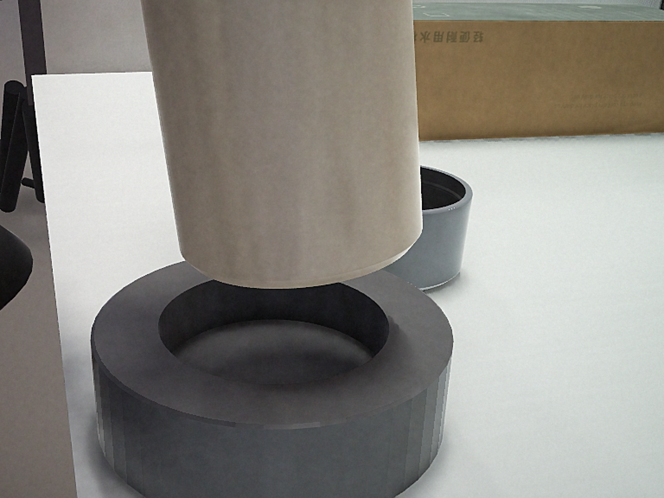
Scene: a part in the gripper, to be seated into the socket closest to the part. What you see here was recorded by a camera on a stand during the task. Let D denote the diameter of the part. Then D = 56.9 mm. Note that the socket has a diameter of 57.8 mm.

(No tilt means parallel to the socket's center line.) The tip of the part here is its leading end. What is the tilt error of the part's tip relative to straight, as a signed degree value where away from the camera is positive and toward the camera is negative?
-3°
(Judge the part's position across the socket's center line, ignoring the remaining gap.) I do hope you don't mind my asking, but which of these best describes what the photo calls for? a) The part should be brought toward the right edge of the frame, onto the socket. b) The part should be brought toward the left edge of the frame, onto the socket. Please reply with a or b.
b
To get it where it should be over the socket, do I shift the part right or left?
left
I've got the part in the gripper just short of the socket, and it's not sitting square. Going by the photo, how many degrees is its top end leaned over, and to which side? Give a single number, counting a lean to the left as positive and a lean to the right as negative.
7°
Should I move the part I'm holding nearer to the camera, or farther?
I should move it farther.
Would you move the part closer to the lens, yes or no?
No
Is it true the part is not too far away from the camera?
Yes
